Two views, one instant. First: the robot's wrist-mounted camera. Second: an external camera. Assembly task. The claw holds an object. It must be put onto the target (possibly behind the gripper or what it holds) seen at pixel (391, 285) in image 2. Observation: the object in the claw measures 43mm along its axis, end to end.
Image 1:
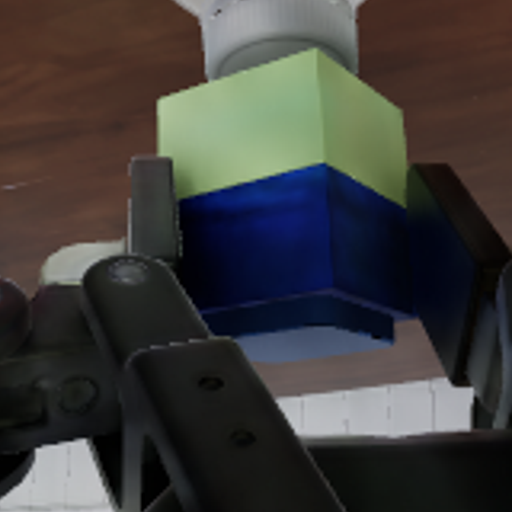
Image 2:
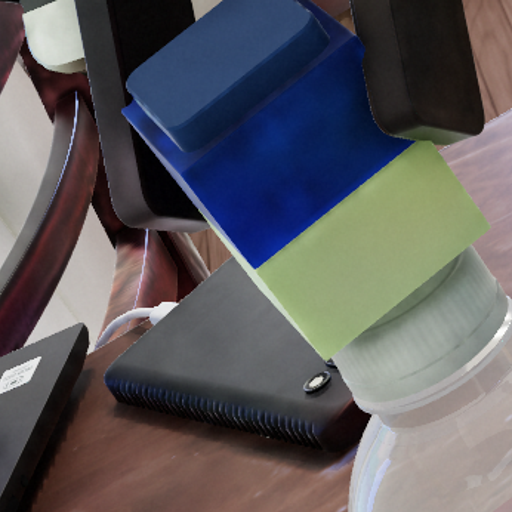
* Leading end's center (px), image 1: (283, 104)
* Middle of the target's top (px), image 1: (282, 76)
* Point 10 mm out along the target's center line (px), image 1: (285, 124)
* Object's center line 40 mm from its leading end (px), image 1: (294, 328)
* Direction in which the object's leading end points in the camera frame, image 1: [0.01, -0.94, 0.34]
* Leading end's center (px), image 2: (372, 258)
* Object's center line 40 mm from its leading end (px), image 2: (228, 65)
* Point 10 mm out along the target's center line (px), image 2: (359, 234)
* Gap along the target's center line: 5.6 mm
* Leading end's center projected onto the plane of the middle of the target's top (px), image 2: (390, 287)
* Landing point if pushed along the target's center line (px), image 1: (281, 77)

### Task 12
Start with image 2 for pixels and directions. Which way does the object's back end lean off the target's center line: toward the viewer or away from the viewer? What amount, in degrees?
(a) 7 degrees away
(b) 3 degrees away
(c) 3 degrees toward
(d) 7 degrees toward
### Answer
d

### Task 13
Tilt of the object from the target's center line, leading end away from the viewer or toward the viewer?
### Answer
Away

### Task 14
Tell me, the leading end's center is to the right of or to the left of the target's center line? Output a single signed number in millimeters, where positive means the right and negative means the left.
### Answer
-0.3

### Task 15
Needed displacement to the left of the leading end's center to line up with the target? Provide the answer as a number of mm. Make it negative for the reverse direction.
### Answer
-0.3
